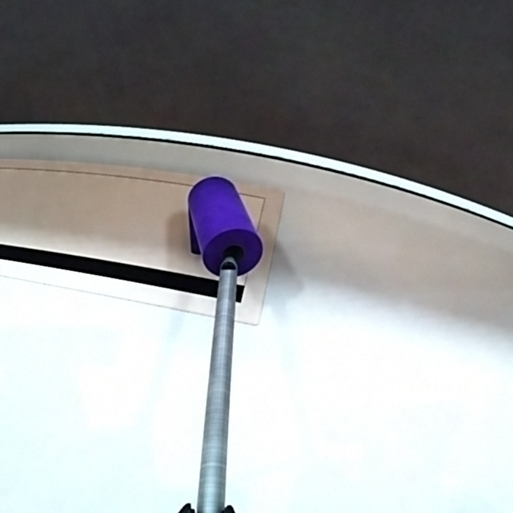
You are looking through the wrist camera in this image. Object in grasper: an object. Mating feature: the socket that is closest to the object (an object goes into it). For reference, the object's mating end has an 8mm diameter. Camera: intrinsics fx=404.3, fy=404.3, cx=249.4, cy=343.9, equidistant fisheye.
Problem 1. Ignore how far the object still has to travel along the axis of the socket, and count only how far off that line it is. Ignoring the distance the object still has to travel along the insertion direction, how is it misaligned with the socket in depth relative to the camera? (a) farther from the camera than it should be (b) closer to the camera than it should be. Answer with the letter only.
a

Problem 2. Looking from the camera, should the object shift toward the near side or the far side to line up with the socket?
Near side

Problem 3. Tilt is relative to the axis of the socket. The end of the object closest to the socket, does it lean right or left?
It leans right.

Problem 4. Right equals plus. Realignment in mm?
2.5 mm

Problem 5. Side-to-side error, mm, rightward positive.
-2.5 mm

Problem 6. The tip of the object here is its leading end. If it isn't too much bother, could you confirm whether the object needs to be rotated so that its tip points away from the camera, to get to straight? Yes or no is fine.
No

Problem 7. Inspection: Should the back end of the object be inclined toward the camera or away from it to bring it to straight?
The back end should be inclined 7° away from the camera.
